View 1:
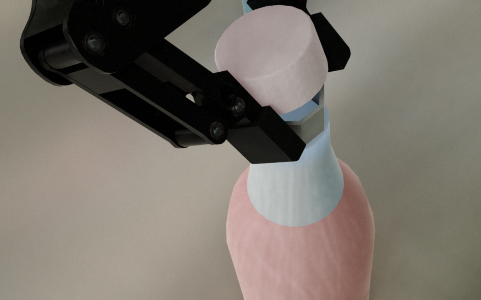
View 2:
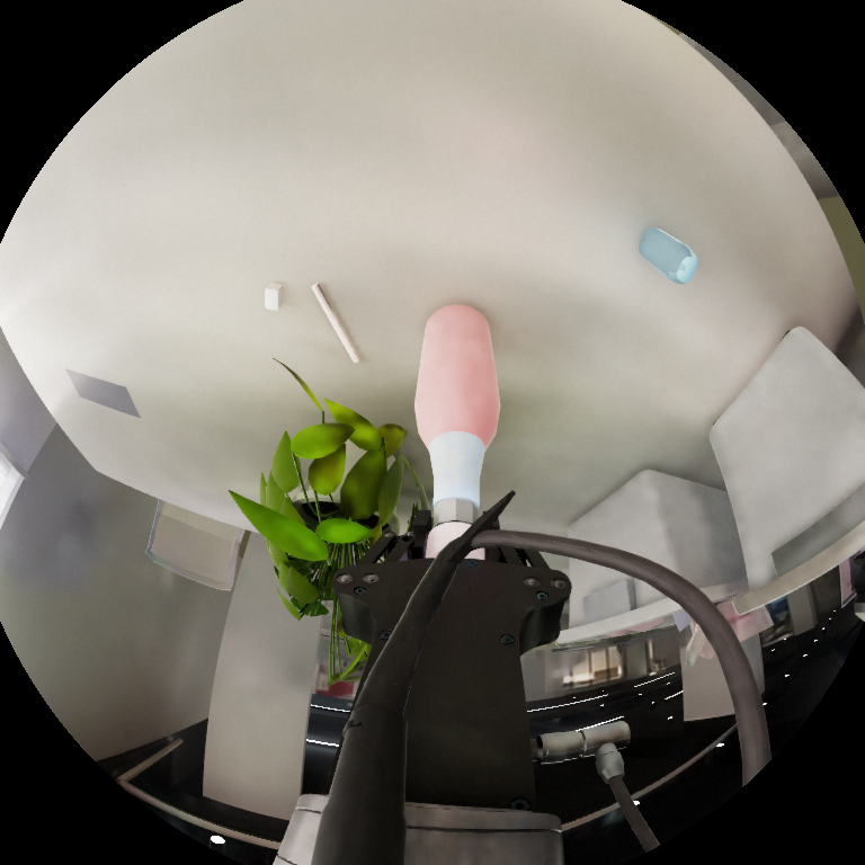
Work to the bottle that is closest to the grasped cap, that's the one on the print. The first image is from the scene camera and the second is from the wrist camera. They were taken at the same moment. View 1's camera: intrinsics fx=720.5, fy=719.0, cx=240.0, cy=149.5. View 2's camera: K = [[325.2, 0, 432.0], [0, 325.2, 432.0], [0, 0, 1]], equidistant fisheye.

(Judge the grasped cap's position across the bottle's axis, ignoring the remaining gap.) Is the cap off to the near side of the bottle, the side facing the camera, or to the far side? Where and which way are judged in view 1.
far

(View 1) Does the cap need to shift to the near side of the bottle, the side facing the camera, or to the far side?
near

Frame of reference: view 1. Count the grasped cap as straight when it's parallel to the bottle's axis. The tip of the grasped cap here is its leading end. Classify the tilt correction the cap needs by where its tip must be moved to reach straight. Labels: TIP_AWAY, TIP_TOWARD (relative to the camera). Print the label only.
TIP_AWAY

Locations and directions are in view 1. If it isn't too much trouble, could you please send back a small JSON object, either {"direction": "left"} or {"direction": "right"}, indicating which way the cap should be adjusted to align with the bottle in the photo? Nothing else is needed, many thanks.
{"direction": "right"}

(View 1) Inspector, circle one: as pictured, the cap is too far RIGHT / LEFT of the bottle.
Left

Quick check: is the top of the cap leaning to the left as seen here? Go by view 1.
Yes.
